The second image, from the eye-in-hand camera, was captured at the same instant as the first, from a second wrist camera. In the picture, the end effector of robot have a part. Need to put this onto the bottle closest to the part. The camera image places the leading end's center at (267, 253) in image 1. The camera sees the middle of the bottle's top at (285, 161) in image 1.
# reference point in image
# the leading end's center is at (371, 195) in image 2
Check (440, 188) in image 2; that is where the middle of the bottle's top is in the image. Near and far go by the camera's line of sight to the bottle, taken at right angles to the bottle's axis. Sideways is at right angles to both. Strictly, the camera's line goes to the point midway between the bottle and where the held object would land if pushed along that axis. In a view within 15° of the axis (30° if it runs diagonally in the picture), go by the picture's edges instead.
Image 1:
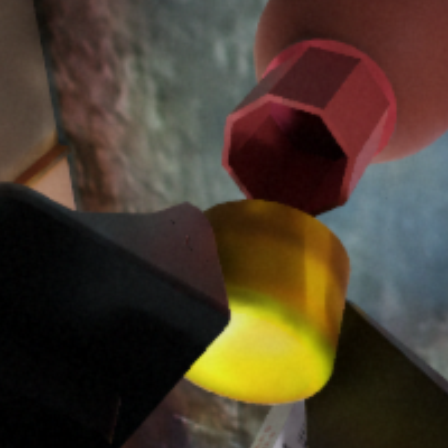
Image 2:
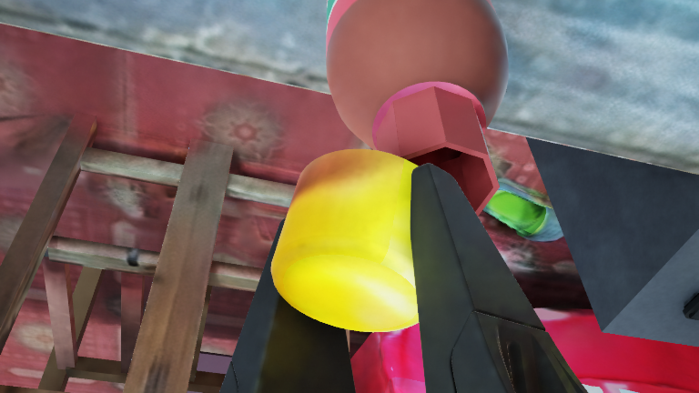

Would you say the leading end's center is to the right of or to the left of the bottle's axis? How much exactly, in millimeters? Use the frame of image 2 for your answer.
left, 16.1 mm

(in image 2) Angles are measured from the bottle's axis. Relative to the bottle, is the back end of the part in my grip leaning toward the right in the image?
No

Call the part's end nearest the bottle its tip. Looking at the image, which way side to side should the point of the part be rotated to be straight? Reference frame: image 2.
Left

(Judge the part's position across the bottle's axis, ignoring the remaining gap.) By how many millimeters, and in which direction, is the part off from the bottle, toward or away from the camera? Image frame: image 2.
7.8 mm toward the camera

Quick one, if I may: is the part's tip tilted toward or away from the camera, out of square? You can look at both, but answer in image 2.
Toward

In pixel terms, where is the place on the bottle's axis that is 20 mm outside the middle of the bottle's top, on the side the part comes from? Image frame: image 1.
(244, 215)

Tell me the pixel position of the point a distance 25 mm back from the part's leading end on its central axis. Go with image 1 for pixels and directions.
(239, 352)

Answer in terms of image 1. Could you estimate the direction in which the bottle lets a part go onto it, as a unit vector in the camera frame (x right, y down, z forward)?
[0.48, -0.58, 0.66]

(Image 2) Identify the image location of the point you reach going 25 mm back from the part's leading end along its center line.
(351, 288)

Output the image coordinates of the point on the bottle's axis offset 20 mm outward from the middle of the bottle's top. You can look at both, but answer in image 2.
(452, 249)

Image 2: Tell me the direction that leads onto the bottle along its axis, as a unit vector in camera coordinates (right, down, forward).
[-0.02, -0.68, 0.73]

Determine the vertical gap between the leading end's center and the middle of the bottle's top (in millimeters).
7.5 mm

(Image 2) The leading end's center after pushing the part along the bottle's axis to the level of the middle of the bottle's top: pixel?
(370, 174)

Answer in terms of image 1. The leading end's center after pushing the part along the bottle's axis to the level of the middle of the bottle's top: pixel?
(280, 233)

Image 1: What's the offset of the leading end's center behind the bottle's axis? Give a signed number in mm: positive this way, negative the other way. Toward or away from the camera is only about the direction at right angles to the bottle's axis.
16.2

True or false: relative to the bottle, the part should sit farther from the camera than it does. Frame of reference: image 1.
False
